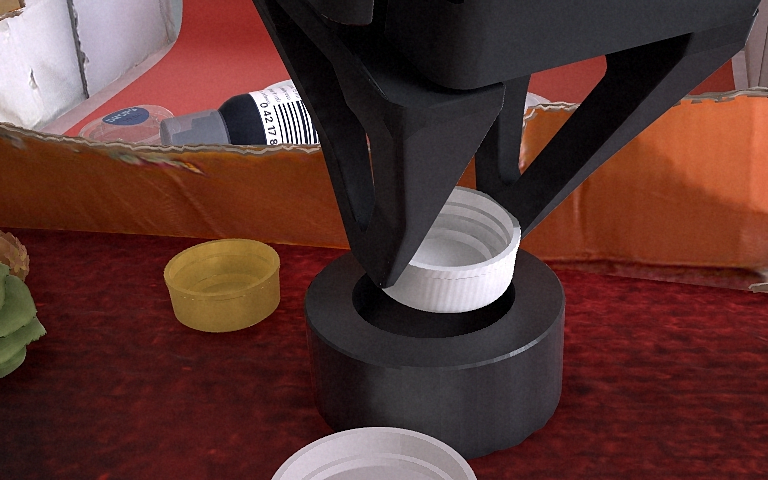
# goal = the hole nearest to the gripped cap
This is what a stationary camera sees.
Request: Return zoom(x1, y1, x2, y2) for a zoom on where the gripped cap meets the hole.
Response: zoom(280, 90, 600, 410)
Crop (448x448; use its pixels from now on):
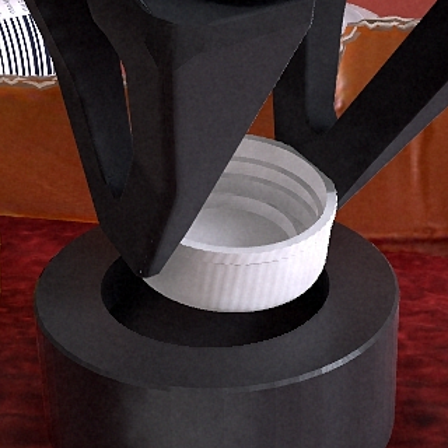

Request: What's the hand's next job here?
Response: Swing the gripped cap's tail end 5° to the left and 7° further from the camera, pivoting on its lower end. Shift the gripped cap 0.0021 m to the left and 0.0043 m nearer to the camera. Then guide it straight in.

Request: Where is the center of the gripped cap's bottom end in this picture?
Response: (225, 254)

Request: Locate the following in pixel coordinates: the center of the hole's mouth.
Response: (214, 283)

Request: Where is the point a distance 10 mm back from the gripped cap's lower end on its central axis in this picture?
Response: (229, 207)

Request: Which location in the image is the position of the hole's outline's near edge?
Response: (216, 347)

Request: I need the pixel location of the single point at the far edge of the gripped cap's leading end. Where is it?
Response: (224, 198)

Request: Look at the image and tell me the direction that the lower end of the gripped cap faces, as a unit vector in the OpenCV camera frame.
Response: [-0.03, 0.81, 0.58]

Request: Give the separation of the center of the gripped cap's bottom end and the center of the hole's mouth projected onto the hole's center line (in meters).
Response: 0.0030 m

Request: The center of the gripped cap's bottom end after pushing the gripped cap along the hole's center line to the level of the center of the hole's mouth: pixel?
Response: (226, 270)

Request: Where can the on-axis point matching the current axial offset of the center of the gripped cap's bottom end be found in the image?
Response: (214, 268)

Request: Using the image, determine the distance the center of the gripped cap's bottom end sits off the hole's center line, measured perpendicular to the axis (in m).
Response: 0.0048 m
